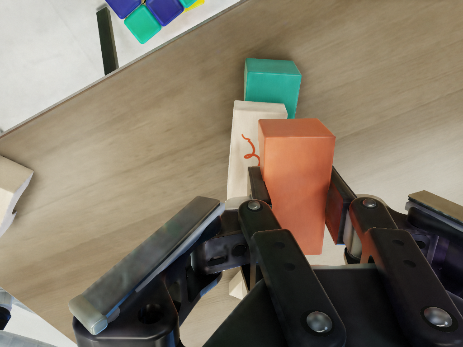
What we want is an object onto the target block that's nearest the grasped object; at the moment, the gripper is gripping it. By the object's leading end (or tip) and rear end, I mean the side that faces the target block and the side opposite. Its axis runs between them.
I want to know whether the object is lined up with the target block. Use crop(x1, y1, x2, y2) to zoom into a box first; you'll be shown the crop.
crop(190, 50, 390, 250)
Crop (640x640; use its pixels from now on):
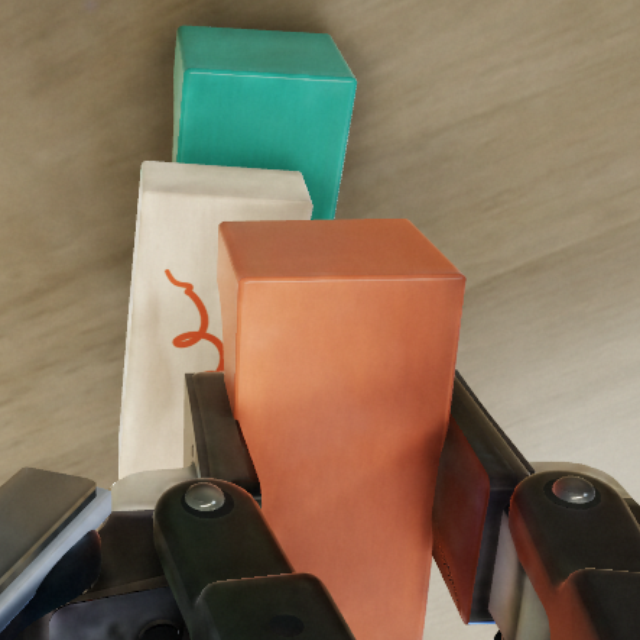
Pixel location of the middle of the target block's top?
(208, 355)
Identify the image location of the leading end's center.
(303, 397)
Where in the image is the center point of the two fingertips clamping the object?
(313, 426)
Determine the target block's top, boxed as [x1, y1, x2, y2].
[115, 190, 316, 493]
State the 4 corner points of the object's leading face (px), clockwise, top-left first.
(217, 219), (410, 217), (378, 553), (209, 556)
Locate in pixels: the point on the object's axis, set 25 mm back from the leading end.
(332, 467)
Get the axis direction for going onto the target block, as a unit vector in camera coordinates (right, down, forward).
[0.00, -0.54, 0.84]
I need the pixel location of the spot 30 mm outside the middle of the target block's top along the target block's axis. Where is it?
(219, 454)
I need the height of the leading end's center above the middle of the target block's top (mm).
17.9 mm
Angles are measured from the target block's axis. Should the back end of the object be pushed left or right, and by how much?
Left, 3°
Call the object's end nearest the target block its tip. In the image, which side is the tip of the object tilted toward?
Left
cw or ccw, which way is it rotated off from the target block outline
ccw
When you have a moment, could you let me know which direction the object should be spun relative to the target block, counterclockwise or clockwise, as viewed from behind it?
Clockwise
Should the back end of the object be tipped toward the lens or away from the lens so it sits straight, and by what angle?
Away from the lens, 9°
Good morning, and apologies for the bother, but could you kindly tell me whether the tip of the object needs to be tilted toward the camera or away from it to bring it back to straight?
Toward
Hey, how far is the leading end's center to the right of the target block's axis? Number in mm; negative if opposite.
14.7
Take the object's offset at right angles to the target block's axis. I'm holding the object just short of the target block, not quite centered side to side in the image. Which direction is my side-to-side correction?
Leftward.
